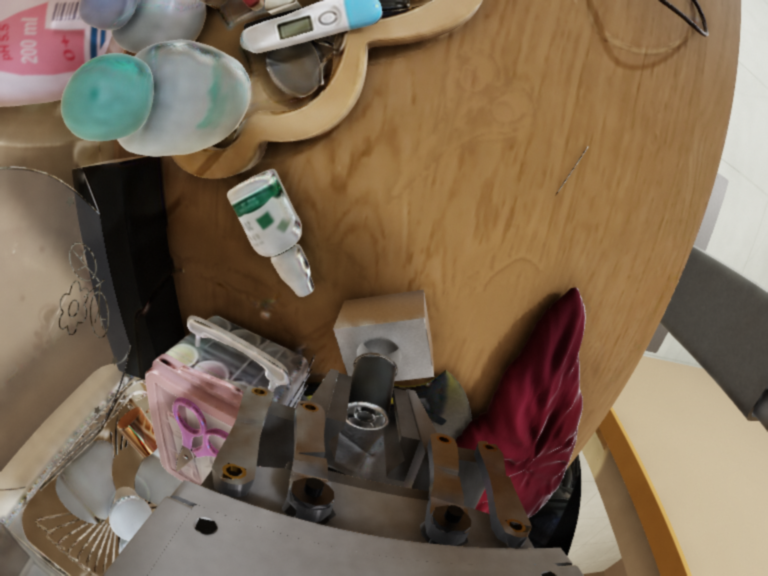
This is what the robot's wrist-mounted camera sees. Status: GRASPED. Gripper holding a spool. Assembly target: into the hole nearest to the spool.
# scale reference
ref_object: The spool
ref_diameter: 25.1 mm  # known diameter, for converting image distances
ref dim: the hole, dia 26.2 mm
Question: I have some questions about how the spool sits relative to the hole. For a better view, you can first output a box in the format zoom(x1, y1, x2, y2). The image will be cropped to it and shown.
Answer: zoom(300, 320, 420, 440)
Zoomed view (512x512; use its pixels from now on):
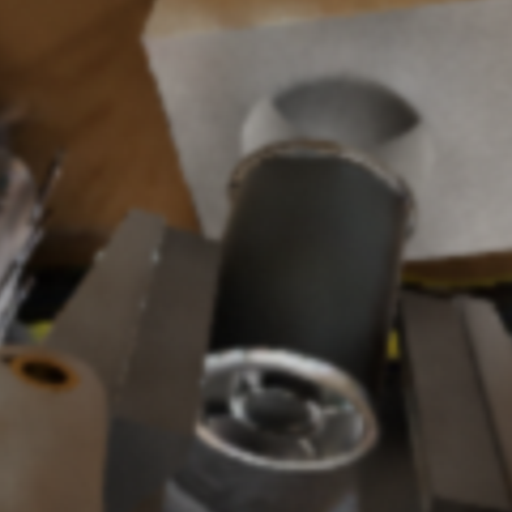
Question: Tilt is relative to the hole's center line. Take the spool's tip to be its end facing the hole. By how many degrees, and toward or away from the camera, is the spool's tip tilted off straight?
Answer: 13 degrees, toward the camera.
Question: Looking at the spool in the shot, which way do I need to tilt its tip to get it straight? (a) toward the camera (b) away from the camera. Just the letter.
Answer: b
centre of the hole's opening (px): (336, 154)
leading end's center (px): (322, 204)
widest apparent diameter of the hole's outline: 192 px
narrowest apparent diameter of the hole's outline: 154 px
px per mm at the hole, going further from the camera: 5.9
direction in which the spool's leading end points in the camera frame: [0.14, -0.60, 0.79]
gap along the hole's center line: 1.1 cm
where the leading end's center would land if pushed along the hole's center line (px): (330, 156)
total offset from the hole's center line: 0.1 cm
